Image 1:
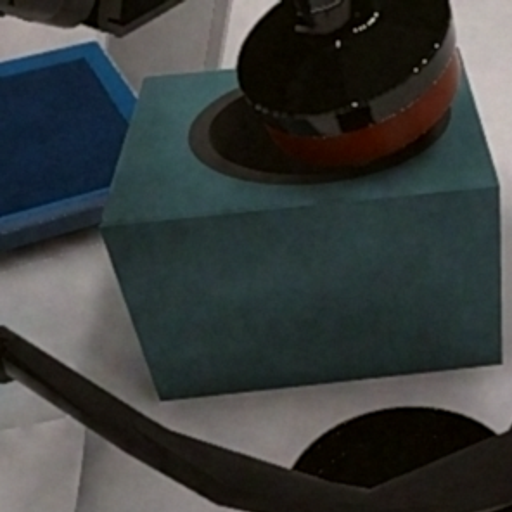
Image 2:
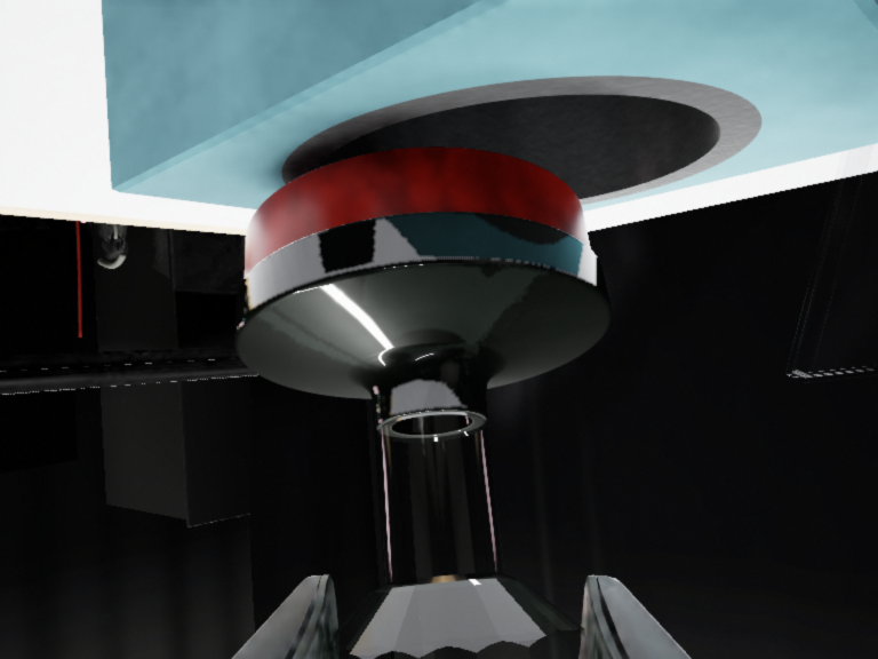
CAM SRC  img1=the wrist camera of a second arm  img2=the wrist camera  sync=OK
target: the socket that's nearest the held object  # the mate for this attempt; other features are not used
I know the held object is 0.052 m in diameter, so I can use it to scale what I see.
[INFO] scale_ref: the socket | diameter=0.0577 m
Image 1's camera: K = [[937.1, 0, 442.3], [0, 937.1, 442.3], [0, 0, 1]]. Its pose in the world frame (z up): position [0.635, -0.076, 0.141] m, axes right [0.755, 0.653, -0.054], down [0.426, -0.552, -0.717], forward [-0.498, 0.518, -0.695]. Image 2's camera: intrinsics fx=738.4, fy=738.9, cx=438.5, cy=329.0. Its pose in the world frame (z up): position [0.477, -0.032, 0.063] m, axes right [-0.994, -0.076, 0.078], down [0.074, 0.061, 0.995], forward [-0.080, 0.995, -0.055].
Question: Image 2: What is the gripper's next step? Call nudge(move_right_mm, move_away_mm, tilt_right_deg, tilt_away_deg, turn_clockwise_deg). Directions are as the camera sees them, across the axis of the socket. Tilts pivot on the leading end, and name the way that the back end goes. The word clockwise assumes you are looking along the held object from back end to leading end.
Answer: nudge(15.4, 0.2, -2, 18, 0)
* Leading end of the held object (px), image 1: x=362, y=92
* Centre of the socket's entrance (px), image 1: x=320, y=119
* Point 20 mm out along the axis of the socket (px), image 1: x=308, y=41
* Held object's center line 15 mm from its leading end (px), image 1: x=341, y=39
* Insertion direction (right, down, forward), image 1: [0.05, 0.72, 0.69]
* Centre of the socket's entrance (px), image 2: x=514, y=168
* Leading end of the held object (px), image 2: x=416, y=245
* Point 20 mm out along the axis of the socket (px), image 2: x=525, y=301
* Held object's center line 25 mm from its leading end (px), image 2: x=430, y=408
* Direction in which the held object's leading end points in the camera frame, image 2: [-0.09, -0.93, 0.36]
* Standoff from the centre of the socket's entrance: 0.0103 m
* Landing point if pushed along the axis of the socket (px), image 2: x=411, y=177
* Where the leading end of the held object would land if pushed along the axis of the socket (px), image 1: x=367, y=132
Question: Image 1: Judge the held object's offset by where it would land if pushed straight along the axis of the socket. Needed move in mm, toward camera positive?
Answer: -10.3 mm
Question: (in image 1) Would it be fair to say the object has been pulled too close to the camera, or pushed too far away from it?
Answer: pulled
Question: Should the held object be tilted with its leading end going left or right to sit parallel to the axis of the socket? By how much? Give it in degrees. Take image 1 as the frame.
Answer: 13 degrees left
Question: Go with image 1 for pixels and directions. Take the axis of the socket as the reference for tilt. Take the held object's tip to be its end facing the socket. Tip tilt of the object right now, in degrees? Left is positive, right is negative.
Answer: -13°
